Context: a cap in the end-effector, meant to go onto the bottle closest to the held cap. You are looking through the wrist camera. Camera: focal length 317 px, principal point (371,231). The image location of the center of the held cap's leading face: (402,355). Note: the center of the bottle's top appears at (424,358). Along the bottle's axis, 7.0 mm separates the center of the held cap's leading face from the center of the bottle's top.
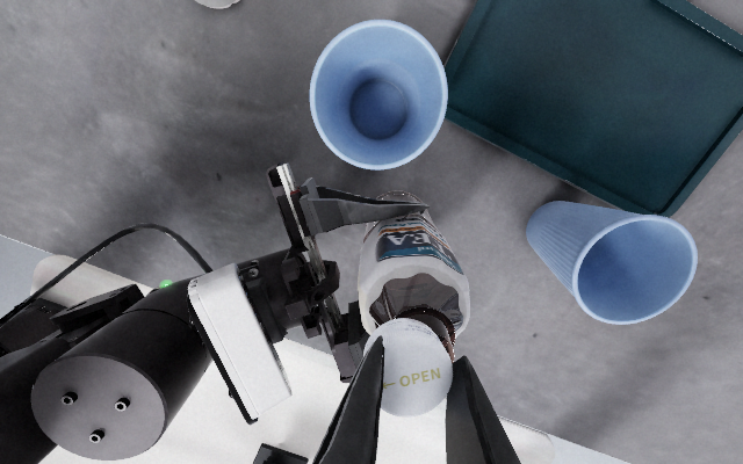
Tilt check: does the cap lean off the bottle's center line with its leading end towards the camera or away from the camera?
away
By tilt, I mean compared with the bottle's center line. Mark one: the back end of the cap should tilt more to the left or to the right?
left
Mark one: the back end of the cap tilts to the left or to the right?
right
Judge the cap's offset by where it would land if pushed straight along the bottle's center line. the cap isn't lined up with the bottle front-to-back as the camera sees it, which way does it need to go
back, away from the camera
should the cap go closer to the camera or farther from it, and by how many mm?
farther from the camera, 8.3 mm
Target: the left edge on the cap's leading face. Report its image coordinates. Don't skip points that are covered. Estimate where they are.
(363,363)
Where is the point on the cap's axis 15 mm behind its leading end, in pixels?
(410,378)
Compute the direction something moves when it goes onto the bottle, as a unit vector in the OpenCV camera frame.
[0.02, -0.31, 0.95]
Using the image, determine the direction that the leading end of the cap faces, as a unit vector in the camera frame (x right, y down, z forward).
[-0.09, -0.12, 0.99]
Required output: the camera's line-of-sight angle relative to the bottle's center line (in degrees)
40 degrees
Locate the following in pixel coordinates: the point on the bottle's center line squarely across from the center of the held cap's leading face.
(427,370)
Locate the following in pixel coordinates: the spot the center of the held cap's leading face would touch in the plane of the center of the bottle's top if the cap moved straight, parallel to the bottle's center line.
(401,343)
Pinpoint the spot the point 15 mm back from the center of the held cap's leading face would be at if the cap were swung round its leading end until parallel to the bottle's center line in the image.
(405,385)
